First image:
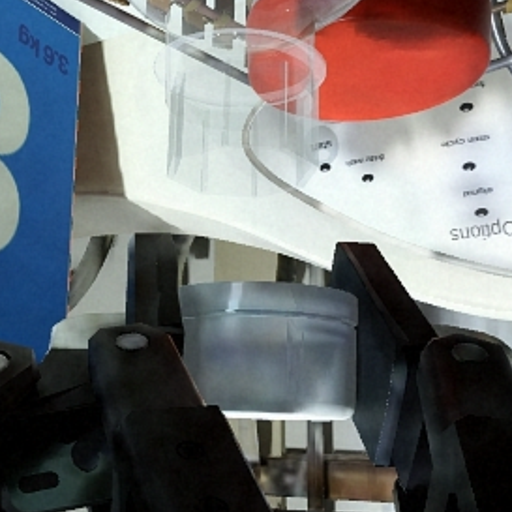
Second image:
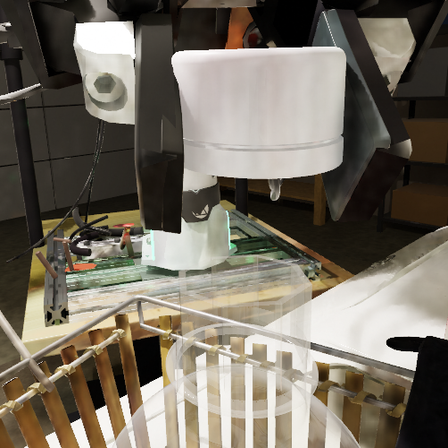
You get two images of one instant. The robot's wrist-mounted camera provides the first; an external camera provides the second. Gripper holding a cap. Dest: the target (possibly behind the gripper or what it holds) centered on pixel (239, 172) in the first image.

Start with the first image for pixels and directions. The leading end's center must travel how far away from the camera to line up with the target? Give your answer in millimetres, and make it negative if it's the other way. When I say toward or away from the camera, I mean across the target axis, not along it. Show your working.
The first image: leading end at [260, 296], target at [239, 172]
The second image: leading end at [254, 158], target at [241, 277]
Let g be the gap along the axis, d the offset away from the first image's camera, and s the offset to the right in the first image
s ≈ 3.9 mm
In the first image it looks 20.3 mm out along the axis: 0.93 g + 0.36 d = 20.3
In the second image it looks 22.4 mm out along the axis: 0.92 g - 0.37 d + 0.13 s = 22.4
Solving: g = 22.8 mm, d = -2.5 mm
So: 2.5

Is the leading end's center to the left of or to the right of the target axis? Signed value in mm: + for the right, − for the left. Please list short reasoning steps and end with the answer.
Leading end at [260, 296], target at [239, 172]
Gap along the axis ≈ 22.7 mm
Pushed straight on, it lands at [263, 167]
Its miss has a component of 23.0 px to the right
Scale that way ≈ 5.86 px/mm
Offset = 23.0 / 5.86 = 3.9 mm
So: 3.9

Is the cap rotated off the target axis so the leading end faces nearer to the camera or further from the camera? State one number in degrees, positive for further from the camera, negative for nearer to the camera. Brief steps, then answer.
Leading end at [260, 296]
10 mm back along its center line: [259, 357]
If it were straight, that would be at [259, 357]
The difference has a component of 0.8 px further from the camera
At about 1.07 px/mm, that's 0.8 / 1.07 = 0.7 mm
Its rear end leans asin(0.7 / 10) = 4° that way, so its leading end points nearer to the camera
So: -4

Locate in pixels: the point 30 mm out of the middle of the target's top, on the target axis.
[235, 342]

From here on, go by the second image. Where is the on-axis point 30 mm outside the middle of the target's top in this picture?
[238, 121]

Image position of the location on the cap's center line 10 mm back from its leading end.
[255, 104]

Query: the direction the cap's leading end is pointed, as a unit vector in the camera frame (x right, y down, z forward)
[0.03, 0.94, 0.34]

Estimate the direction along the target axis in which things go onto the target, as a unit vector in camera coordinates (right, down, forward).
[0.04, 0.96, 0.26]

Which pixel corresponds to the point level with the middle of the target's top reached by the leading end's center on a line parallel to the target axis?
[255, 269]
